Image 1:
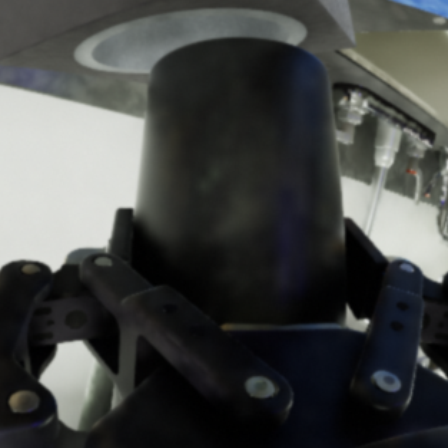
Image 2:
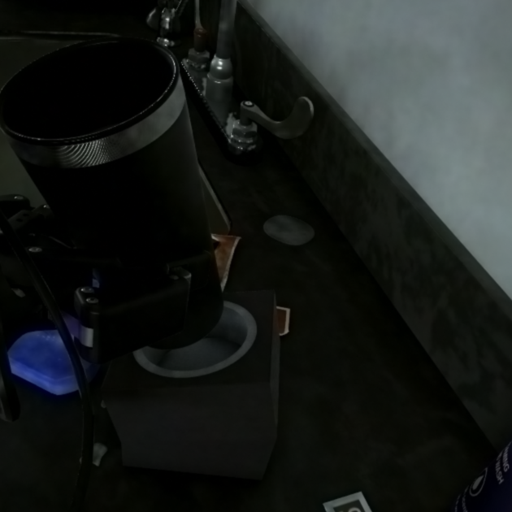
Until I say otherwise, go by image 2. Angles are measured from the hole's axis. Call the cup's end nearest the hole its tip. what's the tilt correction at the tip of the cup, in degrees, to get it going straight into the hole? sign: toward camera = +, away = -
+14°
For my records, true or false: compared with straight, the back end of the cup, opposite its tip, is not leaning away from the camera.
True
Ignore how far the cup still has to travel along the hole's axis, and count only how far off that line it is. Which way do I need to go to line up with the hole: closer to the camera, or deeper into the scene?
Closer to the camera.
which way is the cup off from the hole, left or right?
left
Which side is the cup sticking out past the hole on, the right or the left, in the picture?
left
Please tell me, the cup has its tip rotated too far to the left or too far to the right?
Too far to the right.
